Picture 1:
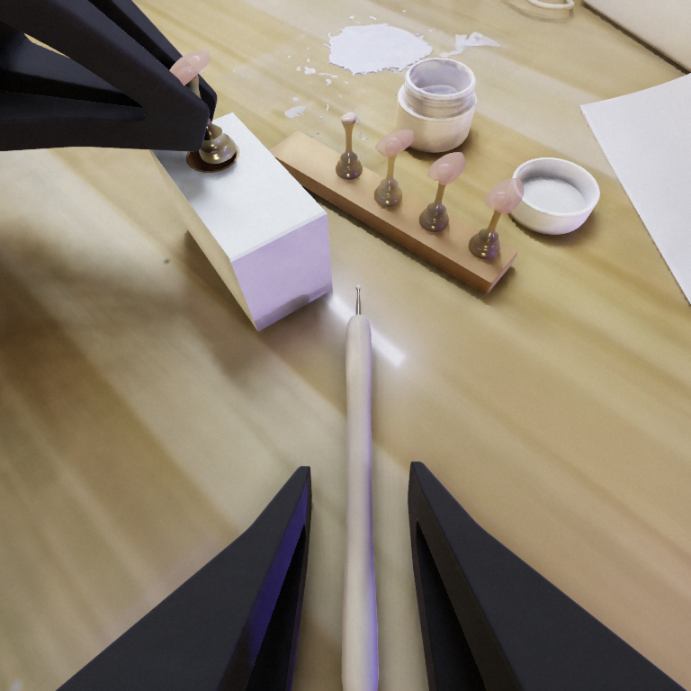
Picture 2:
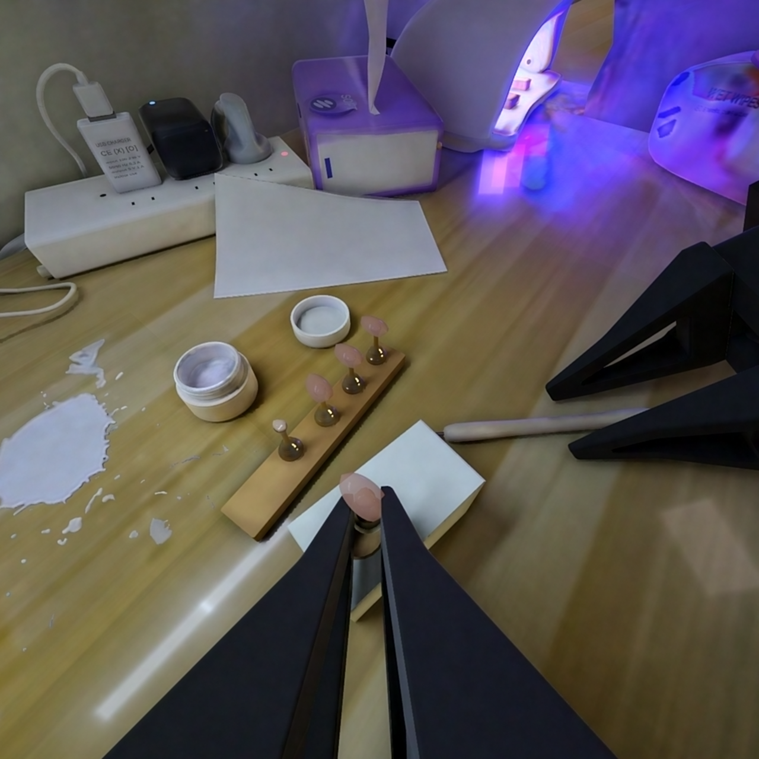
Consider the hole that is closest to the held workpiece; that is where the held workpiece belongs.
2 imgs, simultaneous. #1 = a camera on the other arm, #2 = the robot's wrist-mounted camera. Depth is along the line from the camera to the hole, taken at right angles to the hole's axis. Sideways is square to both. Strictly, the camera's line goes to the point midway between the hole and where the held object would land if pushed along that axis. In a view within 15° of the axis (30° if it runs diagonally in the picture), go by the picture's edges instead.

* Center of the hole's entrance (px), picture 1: [212, 154]
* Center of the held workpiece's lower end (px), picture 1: [219, 152]
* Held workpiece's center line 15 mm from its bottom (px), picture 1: [199, 105]
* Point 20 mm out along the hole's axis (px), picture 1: [191, 91]
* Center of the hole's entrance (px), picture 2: [358, 529]
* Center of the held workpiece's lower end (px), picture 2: [368, 514]
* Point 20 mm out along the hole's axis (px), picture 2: [355, 511]
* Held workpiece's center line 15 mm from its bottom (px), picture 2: [366, 504]
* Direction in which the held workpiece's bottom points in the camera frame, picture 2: [0.01, 0.51, 0.86]
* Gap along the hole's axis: 3 mm
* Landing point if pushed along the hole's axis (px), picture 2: [368, 517]
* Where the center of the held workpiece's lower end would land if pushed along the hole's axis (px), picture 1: [221, 161]
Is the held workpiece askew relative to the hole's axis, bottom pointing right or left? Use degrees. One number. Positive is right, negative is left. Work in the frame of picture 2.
0
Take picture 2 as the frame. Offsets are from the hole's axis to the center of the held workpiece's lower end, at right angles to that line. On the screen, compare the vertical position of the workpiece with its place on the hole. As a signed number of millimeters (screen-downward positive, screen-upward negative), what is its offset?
-4 mm
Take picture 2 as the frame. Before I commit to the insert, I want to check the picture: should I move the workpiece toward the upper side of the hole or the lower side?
Move it toward the lower side in the picture.
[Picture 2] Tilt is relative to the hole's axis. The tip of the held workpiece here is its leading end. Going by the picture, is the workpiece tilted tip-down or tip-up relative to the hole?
tip-up
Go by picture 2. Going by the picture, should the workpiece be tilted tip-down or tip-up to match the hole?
tip-down
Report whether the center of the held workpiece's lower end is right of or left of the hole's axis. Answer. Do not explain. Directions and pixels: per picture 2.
Right
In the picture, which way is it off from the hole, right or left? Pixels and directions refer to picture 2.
right
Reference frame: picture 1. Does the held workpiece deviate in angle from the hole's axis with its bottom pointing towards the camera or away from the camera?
Towards
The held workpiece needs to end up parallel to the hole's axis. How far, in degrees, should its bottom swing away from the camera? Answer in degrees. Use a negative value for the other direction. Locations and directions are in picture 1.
+3
